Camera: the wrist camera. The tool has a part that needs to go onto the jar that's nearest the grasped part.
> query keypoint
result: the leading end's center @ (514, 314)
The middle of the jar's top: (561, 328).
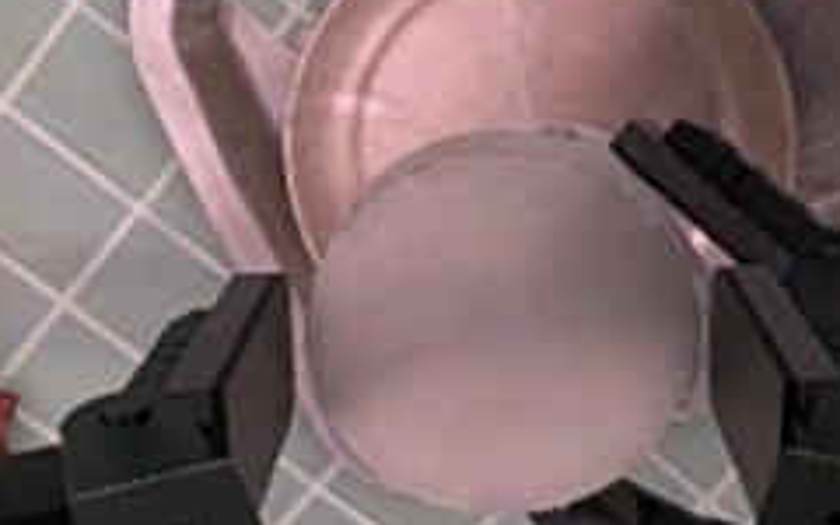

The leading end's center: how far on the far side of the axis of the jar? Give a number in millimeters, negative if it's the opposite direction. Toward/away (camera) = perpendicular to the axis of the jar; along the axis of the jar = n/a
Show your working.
Leading end at (514, 314), jar at (561, 328)
Gap along the axis ≈ 15.6 mm
Pushed straight on, it lands at (513, 273)
Its miss has a component of 57.2 px closer to the camera
Scale that way ≈ 5.87 px/mm
Offset = 57.2 / 5.87 = 9.7 mm
=> -9.7
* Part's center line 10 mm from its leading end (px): (515, 344)
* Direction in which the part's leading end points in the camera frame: [-0.03, -0.24, 0.97]
